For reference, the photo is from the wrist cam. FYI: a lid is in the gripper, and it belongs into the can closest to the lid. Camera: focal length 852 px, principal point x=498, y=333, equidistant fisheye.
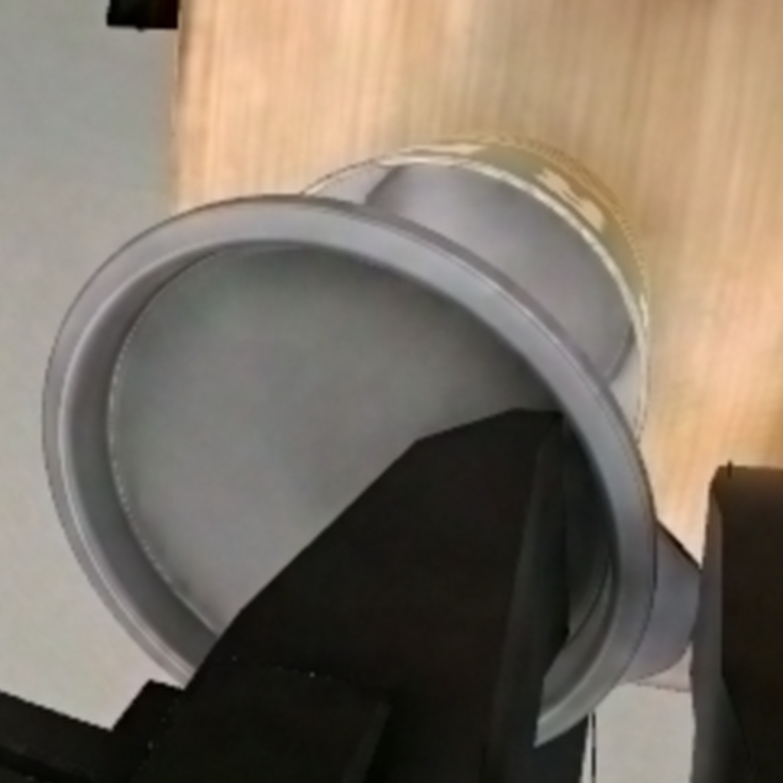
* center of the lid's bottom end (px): x=340, y=496
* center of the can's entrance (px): x=424, y=378
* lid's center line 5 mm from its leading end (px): x=322, y=521
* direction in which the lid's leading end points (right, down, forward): [0.21, -0.35, 0.91]
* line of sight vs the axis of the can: 25°
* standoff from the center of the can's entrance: 36.8 mm
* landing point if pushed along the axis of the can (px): x=426, y=377

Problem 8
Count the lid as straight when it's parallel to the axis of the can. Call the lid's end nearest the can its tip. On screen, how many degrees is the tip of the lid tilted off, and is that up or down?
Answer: 3°, up

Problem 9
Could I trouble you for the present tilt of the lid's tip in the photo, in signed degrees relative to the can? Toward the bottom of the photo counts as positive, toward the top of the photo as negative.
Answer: -3°

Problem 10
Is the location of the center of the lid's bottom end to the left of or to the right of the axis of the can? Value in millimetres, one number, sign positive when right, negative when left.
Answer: 0.2
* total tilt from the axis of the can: 4°
